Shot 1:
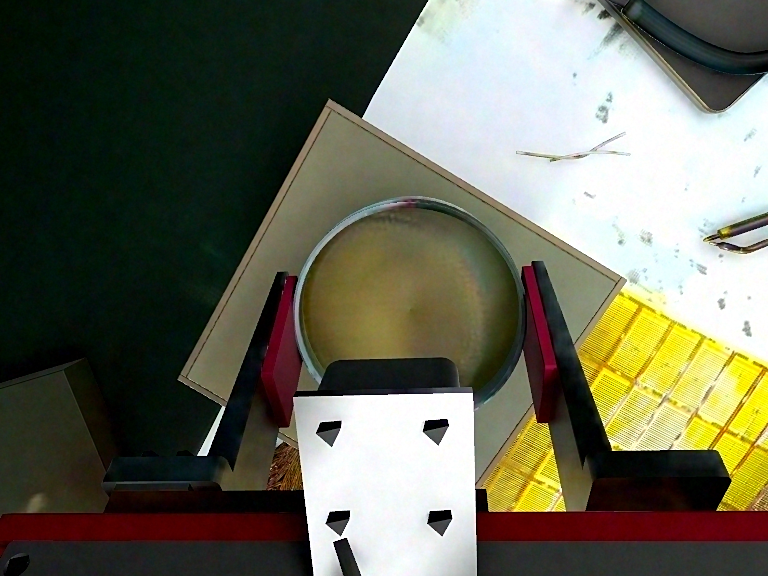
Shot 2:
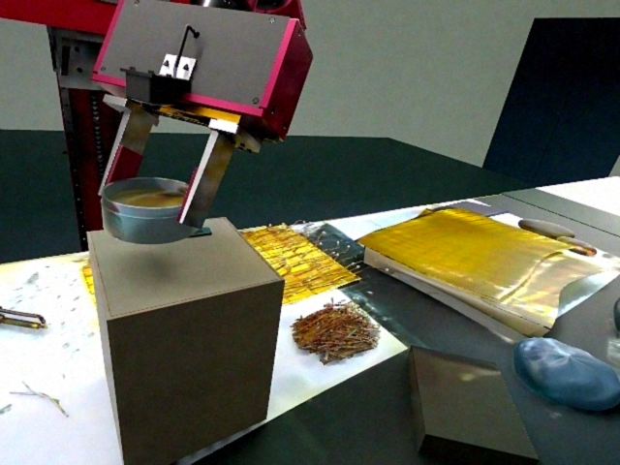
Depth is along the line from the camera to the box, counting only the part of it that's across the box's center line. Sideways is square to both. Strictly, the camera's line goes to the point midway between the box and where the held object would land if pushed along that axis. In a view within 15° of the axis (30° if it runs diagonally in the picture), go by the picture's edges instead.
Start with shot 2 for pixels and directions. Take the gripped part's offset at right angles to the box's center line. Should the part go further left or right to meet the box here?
right
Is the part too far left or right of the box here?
left
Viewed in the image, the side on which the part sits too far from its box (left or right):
Left
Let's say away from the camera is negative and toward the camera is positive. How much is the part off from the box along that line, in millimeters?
+8 mm
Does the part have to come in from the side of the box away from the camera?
No
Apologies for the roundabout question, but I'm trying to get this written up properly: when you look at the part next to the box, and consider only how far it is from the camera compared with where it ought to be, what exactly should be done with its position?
Move it farther from the camera
